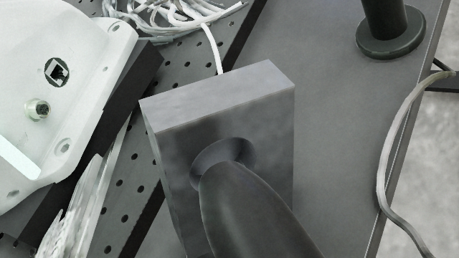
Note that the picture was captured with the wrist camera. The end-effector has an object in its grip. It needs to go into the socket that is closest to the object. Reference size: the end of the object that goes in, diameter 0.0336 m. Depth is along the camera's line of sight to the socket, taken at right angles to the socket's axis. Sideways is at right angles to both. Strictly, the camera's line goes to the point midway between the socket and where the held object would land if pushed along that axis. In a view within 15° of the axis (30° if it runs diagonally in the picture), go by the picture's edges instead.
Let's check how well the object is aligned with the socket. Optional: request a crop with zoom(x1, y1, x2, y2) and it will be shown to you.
zoom(130, 78, 310, 258)
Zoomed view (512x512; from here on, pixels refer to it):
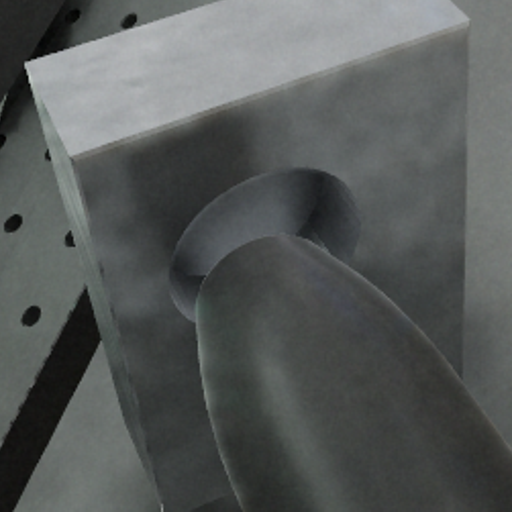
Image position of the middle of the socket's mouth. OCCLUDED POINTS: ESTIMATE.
[267, 253]
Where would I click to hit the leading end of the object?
[259, 286]
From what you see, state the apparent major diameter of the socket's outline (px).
210 px
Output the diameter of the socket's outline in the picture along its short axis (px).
140 px
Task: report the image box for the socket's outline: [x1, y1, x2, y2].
[168, 167, 360, 331]
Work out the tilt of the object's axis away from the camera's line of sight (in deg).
47 degrees
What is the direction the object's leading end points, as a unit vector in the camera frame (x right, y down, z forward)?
[-0.38, -0.55, 0.75]
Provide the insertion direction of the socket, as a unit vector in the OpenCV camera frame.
[-0.40, -0.57, 0.71]
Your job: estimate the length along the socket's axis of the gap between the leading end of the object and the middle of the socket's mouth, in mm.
10.3 mm
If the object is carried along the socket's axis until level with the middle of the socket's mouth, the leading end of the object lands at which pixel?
[237, 249]
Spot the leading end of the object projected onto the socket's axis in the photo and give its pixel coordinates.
[289, 289]
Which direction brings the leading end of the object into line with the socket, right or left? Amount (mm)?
Right, 4.3 mm
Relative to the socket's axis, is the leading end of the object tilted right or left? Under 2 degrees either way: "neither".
neither
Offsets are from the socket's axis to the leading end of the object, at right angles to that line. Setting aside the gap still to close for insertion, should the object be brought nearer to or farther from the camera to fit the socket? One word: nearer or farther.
farther
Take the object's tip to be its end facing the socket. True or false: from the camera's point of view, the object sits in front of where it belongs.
True
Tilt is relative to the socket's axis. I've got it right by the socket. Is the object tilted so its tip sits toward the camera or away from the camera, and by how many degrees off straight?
Tip away from the camera, 3°
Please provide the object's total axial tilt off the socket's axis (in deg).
3 degrees
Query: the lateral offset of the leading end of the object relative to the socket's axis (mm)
6.7 mm
